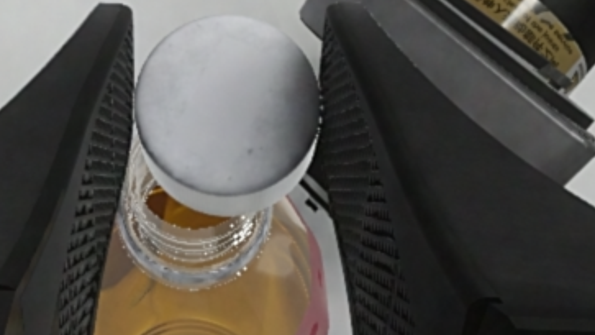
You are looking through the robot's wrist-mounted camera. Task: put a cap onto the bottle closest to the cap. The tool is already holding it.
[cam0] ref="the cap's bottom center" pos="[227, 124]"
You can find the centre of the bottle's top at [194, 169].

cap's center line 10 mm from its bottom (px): [227, 102]
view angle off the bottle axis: 26°
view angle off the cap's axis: 20°
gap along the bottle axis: 12.2 mm
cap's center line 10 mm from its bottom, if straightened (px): [230, 92]
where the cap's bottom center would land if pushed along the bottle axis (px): [224, 158]

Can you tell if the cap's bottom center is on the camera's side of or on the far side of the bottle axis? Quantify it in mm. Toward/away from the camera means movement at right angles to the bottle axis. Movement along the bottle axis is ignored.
2.4 mm to the far side

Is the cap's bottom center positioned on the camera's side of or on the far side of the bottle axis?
far side

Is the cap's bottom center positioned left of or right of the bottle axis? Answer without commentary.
right

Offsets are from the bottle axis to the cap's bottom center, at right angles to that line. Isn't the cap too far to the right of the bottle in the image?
Yes

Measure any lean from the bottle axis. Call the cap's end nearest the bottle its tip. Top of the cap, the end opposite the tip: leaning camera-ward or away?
Camera-ward

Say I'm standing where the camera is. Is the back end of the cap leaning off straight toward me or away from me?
Toward
